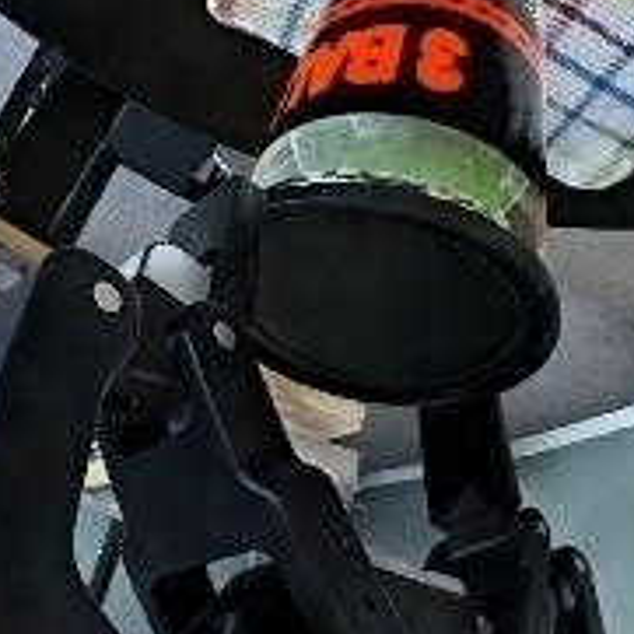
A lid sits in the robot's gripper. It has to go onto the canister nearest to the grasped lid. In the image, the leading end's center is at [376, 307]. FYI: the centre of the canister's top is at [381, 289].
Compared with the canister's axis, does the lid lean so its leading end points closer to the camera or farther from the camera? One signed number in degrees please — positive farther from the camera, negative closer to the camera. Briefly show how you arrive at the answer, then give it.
If it were straight, the lid would be seen about 61° from end-on
It's seen about 57° from end-on
Its tail end leans 61 - 57 = 4° closer to the camera, so its leading end points farther from the camera
Final answer: 4

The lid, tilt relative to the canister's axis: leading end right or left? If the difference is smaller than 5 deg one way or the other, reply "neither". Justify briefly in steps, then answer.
Leading end at [376, 307]
10 mm back along its center line: [368, 345]
If it were straight, that would be at [367, 346]
The difference has a component of 0.3 px right
At about 4.65 px/mm, that's 0.3 / 4.65 = 0.1 mm
Its tail end leans asin(0.1 / 10) = 1° that way, so its leading end points left
Final answer: neither

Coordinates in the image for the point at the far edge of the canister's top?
[366, 357]

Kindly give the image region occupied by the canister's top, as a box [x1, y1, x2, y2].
[223, 181, 546, 362]

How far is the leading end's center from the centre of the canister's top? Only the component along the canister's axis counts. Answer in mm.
4.8 mm

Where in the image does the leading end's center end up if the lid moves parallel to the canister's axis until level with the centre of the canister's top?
[380, 289]

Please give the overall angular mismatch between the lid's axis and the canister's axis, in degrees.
4 deg
